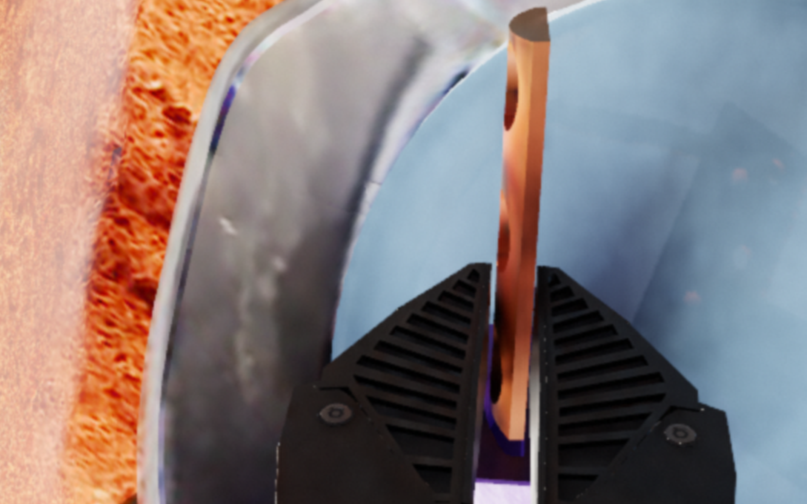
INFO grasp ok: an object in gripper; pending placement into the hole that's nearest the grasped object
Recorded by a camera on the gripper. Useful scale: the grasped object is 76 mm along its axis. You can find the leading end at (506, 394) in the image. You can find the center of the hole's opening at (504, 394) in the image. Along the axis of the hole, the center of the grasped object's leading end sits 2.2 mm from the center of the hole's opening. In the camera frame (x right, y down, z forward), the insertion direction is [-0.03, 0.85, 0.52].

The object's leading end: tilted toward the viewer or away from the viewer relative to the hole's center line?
toward

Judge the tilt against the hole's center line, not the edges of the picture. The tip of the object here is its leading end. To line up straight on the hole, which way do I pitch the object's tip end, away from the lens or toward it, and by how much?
Away from the lens, 10°

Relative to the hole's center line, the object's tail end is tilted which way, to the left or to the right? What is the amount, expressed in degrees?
left, 1°

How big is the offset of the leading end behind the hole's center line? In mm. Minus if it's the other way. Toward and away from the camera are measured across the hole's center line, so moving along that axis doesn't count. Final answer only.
-2

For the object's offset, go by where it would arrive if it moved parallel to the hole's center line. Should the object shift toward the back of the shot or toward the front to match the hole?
Toward the back

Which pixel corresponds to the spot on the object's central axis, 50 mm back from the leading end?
(518, 160)

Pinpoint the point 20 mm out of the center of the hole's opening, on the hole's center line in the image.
(509, 316)

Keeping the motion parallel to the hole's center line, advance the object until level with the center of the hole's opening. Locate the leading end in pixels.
(506, 402)
